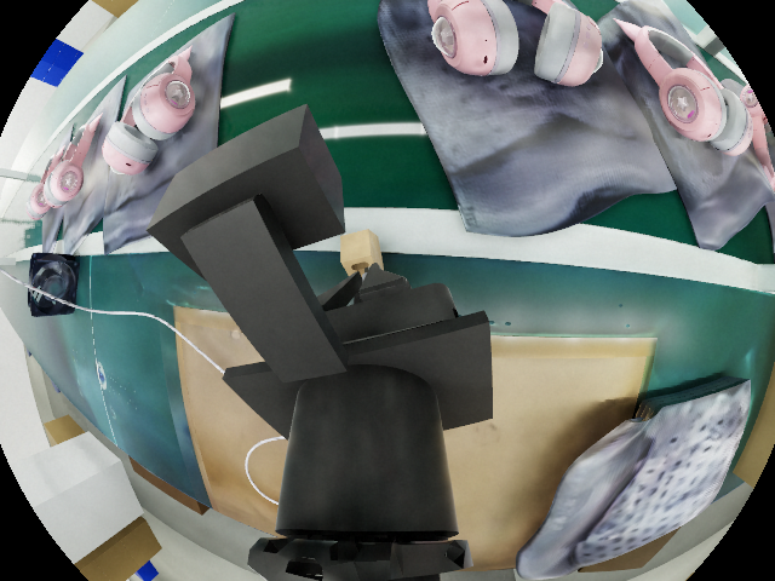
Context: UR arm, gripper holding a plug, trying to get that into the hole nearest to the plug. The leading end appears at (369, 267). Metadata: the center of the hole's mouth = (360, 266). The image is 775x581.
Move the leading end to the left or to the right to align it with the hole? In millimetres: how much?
7 mm left

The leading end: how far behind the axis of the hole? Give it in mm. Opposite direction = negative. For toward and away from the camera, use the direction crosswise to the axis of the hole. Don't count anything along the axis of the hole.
-3
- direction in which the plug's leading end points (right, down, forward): [-0.11, -0.76, 0.64]
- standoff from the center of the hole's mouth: 5 mm
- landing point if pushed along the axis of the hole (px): (369, 262)
